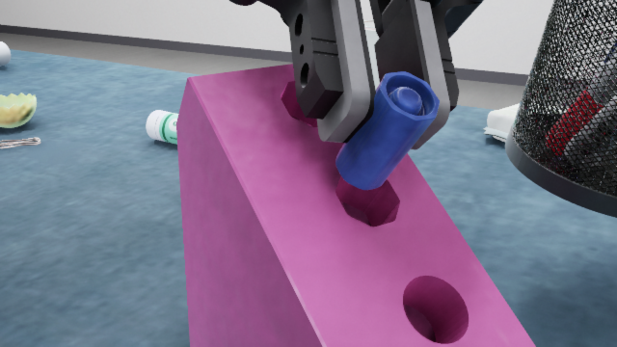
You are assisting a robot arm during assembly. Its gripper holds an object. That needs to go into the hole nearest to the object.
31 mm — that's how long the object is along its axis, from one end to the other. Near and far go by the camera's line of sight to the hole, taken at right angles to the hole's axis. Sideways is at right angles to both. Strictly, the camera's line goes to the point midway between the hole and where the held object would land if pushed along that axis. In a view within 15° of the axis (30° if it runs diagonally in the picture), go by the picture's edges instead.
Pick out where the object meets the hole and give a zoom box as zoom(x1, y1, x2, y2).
zoom(230, 50, 430, 250)
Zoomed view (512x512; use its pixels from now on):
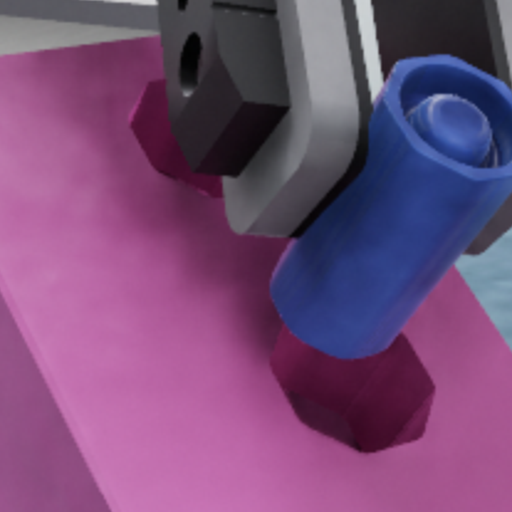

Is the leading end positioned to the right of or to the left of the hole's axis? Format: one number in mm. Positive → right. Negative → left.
-7

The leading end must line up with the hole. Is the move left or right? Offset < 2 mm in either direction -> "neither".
Right
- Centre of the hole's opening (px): x=353, y=376
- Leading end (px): x=333, y=302
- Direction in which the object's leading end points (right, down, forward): [-0.33, 0.57, 0.75]
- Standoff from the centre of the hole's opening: 10 mm
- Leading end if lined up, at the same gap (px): x=388, y=327
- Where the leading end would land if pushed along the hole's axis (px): x=300, y=352
